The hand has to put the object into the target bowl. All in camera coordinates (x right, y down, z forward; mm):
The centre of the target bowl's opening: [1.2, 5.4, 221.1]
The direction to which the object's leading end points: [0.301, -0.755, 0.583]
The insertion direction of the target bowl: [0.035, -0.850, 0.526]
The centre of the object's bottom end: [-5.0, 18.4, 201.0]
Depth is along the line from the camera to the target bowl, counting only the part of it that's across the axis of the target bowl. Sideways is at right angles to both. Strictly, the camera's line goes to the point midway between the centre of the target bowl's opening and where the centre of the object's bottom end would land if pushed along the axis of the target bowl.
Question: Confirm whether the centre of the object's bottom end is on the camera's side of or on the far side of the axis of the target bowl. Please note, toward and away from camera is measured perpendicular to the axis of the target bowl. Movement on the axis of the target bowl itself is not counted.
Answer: Camera's side
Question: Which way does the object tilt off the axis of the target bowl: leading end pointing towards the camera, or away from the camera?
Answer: Away
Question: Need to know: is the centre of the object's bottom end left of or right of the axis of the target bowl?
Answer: Left
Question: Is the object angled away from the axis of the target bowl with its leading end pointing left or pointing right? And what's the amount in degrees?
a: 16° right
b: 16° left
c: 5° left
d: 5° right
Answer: a
